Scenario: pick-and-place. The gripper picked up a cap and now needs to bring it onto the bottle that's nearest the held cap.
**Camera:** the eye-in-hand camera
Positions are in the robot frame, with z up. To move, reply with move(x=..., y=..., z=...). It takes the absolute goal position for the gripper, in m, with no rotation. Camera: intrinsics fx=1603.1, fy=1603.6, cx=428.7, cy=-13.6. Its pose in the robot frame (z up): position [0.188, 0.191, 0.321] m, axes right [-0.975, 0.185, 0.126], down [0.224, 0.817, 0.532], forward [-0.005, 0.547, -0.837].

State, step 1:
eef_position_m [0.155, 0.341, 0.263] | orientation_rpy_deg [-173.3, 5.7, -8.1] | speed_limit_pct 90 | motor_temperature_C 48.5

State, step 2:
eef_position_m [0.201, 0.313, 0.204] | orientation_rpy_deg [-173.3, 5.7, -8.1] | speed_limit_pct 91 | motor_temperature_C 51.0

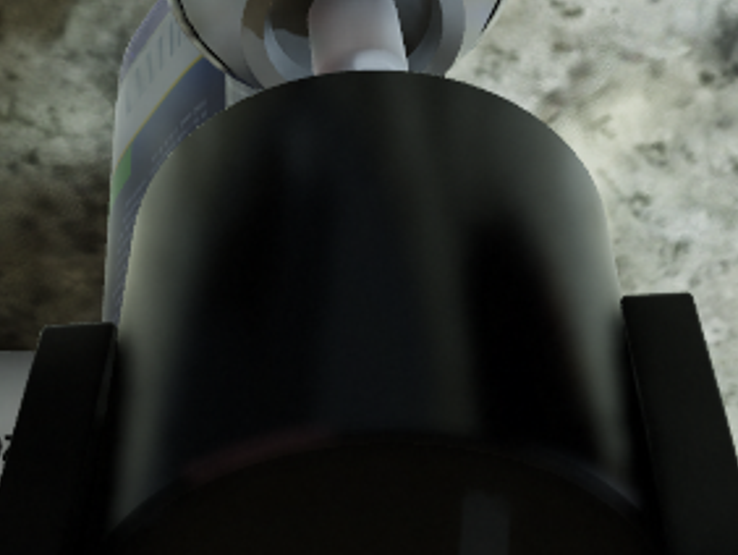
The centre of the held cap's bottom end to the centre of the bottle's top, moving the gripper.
move(x=0.199, y=0.314, z=0.173)

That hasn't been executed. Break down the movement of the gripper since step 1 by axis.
[0.046, -0.028, -0.059]

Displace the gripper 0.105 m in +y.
move(x=0.201, y=0.418, z=0.204)
